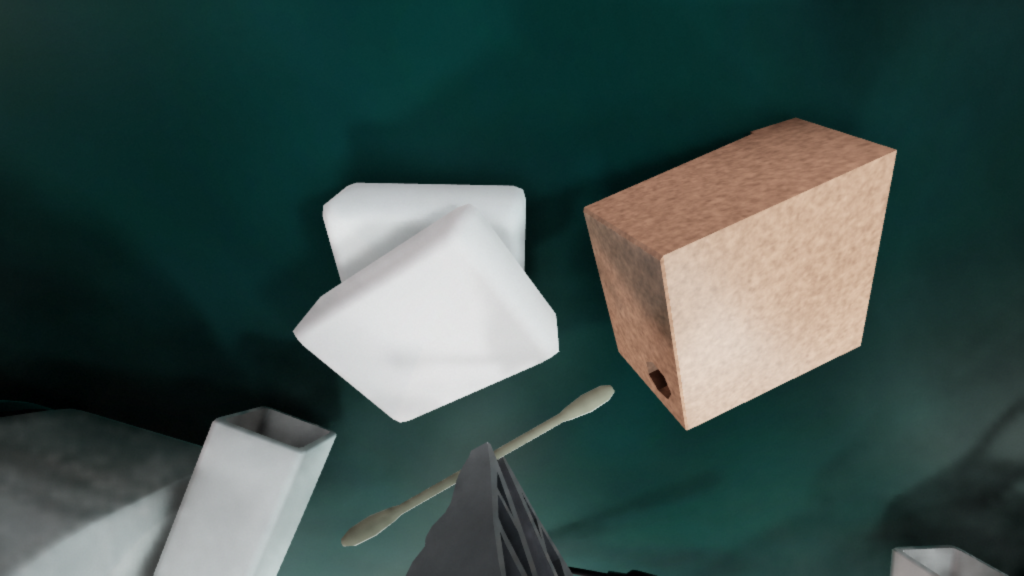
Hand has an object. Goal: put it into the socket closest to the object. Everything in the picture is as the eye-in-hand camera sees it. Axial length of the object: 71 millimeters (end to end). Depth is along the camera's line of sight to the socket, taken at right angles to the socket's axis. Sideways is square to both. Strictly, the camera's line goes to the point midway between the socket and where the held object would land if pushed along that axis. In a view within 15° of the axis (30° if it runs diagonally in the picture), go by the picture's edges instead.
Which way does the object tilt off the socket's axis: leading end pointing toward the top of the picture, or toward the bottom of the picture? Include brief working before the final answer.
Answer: Leading end at (612, 388)
50 mm back along its center line: (426, 494)
If it were straight, that would be at (420, 479)
The difference has a component of 16.6 px toward the bottom of the picture
At about 4.64 px/mm, that's 16.6 / 4.64 = 3.6 mm
Its tail end leans asin(3.6 / 50) = 4° that way, so its leading end points toward the top of the picture
=> Up
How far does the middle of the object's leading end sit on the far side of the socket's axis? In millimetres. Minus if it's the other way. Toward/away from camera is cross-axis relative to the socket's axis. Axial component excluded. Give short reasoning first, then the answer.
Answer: Leading end at (612, 388), socket at (658, 379)
Gap along the axis ≈ 11.7 mm
Pushed straight in, it lands at (655, 368)
Its miss has a component of 3.1 px nearer to the camera
Scale that way ≈ 1.22 px/mm
Offset = 3.1 / 1.22 = 2.5 mm
=> -2.5
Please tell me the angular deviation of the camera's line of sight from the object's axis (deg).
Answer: 80°
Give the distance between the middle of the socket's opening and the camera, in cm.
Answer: 10.5 cm
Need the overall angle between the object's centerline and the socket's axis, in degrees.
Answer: 4°
